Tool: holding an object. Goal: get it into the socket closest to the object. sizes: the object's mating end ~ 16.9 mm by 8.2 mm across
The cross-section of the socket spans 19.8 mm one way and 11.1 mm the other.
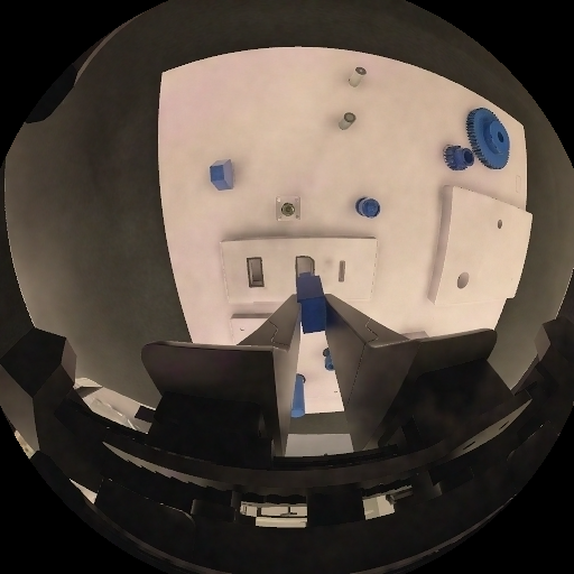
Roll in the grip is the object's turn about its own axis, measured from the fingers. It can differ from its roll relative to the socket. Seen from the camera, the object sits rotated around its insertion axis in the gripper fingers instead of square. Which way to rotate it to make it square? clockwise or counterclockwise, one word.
clockwise
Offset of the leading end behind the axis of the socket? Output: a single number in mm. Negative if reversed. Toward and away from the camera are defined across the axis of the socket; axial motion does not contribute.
-6
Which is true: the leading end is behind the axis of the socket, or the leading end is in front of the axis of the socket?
in front
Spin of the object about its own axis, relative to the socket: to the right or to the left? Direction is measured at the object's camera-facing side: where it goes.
left
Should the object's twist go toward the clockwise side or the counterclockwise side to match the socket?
clockwise
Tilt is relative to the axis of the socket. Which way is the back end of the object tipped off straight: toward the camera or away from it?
The back end is tipped away from the camera.
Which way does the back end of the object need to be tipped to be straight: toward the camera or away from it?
The back end needs to be tipped toward the camera.
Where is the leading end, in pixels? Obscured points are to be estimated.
(308, 285)
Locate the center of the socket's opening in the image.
(305, 270)
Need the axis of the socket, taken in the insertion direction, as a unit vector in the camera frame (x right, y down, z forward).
[0.02, -0.41, 0.91]
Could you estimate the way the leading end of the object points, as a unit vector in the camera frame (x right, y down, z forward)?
[0.00, -0.55, 0.84]
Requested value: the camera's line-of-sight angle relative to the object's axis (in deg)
33 deg
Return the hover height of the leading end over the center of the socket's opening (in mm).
40 mm
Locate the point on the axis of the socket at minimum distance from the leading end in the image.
(309, 295)
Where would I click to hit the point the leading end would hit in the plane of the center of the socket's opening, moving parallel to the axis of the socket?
(304, 263)
